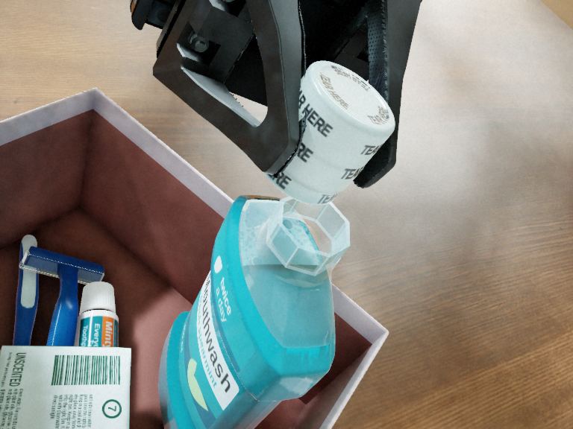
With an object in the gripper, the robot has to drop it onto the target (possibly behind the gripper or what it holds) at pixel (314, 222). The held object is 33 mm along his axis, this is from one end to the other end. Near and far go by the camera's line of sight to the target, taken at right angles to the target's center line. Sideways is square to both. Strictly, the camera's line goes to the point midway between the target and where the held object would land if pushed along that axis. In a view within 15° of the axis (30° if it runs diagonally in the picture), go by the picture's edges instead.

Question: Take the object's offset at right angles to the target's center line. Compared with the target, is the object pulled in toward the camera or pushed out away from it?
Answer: Pushed out

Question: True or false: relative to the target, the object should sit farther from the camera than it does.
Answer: False

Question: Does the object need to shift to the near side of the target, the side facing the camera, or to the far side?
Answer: near

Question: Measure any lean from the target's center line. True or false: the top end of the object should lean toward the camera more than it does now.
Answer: True

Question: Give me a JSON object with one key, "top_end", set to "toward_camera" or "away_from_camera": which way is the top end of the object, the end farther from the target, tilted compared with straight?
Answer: {"top_end": "away_from_camera"}

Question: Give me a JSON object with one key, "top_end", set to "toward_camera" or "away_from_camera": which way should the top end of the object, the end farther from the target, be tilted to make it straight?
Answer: {"top_end": "toward_camera"}

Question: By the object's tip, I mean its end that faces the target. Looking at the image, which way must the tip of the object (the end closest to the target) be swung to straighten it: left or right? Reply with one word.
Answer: right

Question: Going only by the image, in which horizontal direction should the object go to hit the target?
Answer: Rightward
